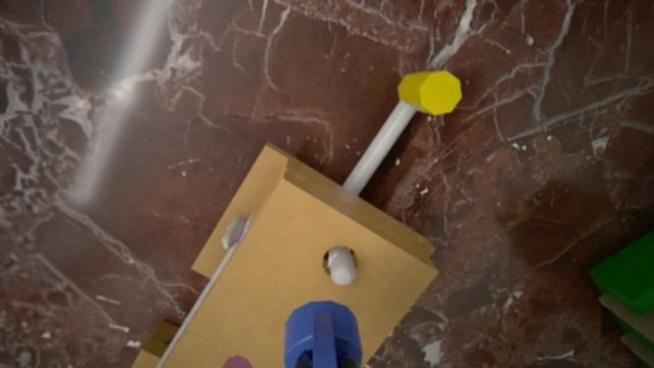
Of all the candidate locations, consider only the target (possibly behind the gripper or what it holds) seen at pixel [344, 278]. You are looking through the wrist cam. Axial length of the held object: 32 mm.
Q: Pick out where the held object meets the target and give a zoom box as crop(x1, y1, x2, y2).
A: crop(260, 218, 410, 368)
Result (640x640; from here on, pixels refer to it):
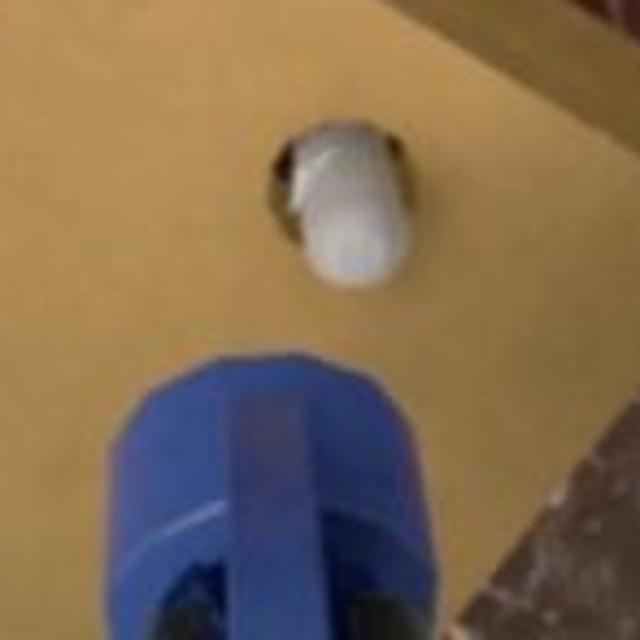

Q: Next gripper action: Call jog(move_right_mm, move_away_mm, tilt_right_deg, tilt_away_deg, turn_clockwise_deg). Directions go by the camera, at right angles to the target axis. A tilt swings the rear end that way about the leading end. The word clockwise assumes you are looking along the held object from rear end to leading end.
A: jog(9.2, 1.5, 0, -12, 0)
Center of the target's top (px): (359, 258)
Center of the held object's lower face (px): (263, 459)
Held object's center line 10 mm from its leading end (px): (270, 584)
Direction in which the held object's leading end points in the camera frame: [-0.06, -0.47, 0.88]
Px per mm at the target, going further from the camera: 10.2
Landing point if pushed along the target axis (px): (252, 255)
